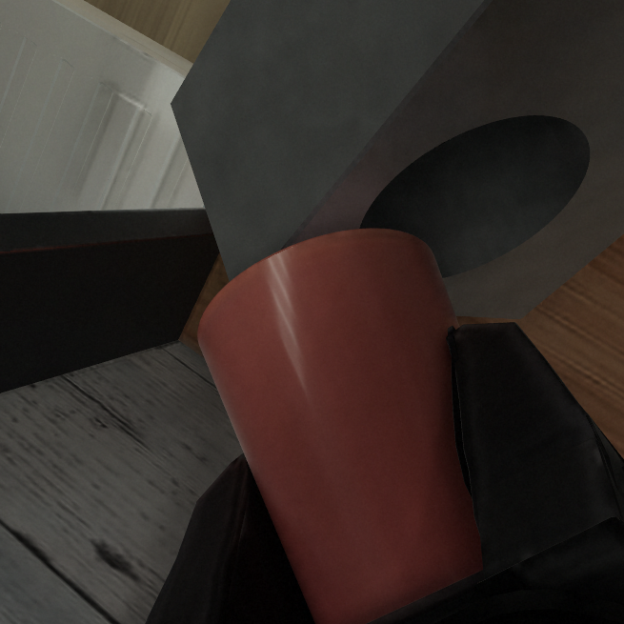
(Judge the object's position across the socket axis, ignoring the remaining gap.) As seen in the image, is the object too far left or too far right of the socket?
Too far left

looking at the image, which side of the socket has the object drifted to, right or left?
left
